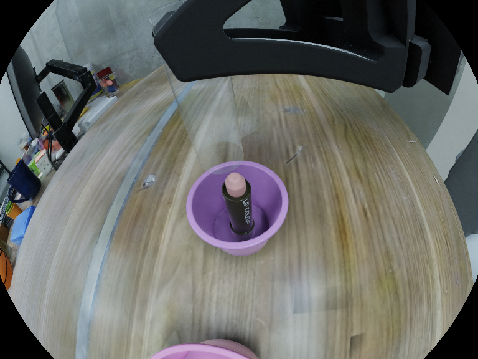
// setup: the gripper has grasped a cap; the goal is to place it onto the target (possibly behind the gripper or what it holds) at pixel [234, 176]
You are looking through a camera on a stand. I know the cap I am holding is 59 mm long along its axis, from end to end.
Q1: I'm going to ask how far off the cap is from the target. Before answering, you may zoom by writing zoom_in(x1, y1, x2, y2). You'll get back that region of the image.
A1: zoom_in(170, 90, 280, 200)
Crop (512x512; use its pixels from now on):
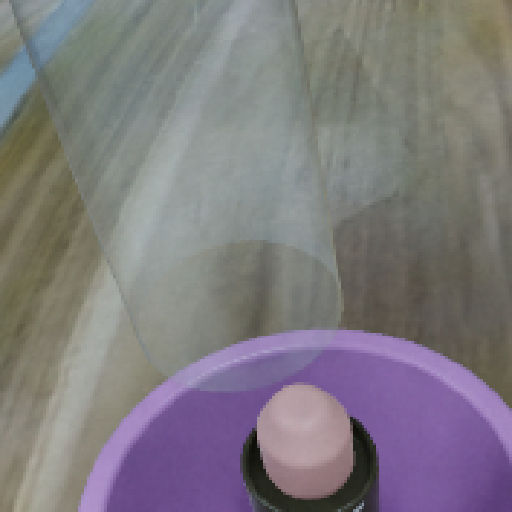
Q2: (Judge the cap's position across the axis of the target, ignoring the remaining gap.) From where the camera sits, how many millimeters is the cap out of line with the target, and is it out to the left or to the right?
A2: 4.0 mm, to the left
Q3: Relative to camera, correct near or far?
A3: Near
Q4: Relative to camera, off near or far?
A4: Far
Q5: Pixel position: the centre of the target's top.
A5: (299, 403)
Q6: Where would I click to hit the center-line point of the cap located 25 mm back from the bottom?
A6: (170, 69)
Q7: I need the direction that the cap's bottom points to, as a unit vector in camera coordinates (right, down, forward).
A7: [0.13, 0.61, 0.78]
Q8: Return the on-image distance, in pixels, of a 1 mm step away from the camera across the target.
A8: 7.6
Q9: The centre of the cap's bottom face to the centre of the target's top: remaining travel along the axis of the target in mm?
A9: 12.5 mm
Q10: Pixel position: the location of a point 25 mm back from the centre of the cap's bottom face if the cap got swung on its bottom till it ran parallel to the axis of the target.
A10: (184, 67)
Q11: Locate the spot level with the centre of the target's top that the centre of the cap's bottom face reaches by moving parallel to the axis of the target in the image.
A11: (257, 396)
